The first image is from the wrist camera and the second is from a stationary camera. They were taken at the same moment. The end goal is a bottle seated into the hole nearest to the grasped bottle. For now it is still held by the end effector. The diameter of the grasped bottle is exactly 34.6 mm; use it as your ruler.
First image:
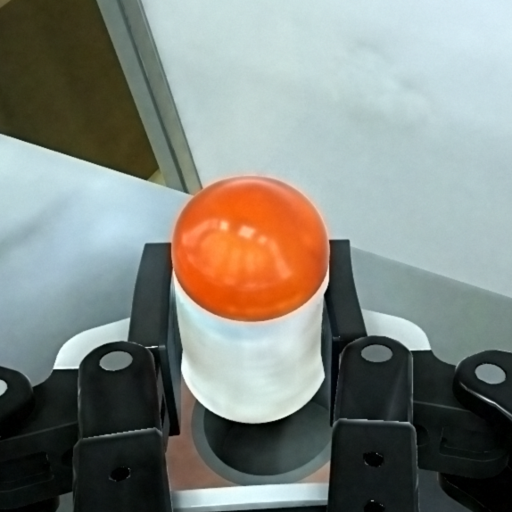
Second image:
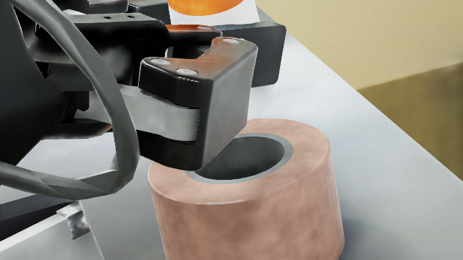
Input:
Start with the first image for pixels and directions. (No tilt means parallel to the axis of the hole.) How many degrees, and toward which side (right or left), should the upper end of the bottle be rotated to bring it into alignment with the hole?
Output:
6° to the left

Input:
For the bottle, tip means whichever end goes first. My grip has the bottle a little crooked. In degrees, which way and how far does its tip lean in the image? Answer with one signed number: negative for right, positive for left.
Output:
6°

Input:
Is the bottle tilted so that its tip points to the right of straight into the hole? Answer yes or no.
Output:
no

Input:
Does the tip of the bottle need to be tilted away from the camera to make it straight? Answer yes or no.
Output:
no

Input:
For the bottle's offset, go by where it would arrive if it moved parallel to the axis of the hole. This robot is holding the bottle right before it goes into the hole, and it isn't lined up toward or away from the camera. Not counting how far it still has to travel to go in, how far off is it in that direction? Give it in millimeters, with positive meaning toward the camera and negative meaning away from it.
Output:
-1.9 mm

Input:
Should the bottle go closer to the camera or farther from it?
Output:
Closer
